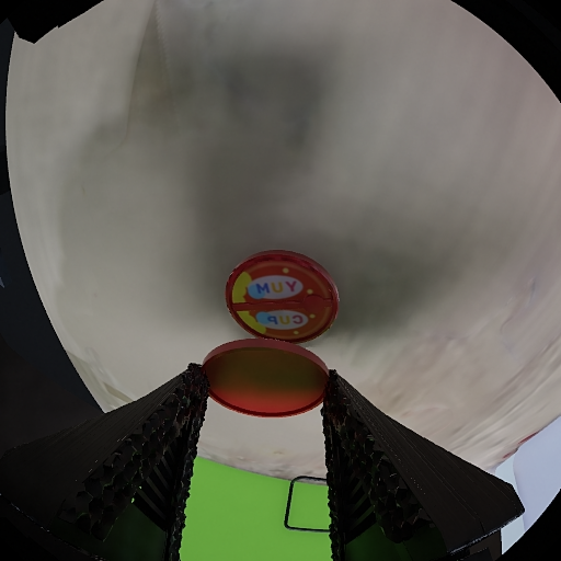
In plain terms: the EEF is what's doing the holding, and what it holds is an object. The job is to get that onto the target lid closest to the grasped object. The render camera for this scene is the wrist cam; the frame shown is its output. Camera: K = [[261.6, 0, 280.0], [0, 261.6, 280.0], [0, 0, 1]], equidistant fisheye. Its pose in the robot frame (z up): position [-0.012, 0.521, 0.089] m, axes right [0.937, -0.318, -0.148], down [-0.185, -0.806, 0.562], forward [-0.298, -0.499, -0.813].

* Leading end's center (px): (265, 380)
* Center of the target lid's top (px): (280, 306)
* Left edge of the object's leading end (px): (201, 369)
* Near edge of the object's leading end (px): (274, 337)
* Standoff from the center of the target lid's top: 29 mm
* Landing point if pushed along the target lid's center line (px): (276, 328)

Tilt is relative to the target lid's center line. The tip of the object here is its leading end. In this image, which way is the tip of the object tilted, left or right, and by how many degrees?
Left, 6 degrees

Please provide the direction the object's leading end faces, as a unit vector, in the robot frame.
[-0.11, 0.03, -0.99]

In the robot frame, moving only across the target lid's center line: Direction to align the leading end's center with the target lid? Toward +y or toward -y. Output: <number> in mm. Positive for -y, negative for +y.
-13

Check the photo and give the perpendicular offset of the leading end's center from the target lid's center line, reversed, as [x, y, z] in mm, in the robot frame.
[5.9, 12.5, 0.0]

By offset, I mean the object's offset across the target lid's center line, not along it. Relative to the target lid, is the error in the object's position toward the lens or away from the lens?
Away from the lens

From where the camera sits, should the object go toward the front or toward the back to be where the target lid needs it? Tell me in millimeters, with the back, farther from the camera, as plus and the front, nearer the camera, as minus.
-14 mm

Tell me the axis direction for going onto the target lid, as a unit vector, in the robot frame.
[0.00, 0.00, -1.00]

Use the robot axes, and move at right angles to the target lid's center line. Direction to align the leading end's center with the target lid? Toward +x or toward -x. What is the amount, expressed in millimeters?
+x, 6 mm
